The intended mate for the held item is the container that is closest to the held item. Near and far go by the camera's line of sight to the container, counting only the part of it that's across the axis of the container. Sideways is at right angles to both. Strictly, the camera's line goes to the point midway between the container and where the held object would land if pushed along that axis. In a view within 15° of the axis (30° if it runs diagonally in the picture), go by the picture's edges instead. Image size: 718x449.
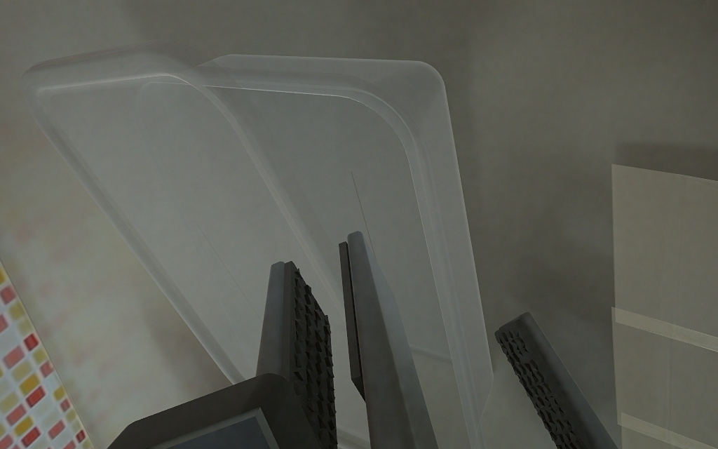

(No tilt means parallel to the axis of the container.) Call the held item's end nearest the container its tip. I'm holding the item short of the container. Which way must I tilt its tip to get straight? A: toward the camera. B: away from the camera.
B
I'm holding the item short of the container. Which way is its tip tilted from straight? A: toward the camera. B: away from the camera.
A
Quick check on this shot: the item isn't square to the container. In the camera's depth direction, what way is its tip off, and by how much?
Toward the camera, 6°
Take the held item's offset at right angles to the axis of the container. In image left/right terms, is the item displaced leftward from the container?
Yes
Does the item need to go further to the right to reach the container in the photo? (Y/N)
Y
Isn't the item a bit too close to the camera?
Yes
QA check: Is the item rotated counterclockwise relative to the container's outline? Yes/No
Yes
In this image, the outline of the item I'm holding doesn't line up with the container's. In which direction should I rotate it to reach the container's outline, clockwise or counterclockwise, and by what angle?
Clockwise, 9°.
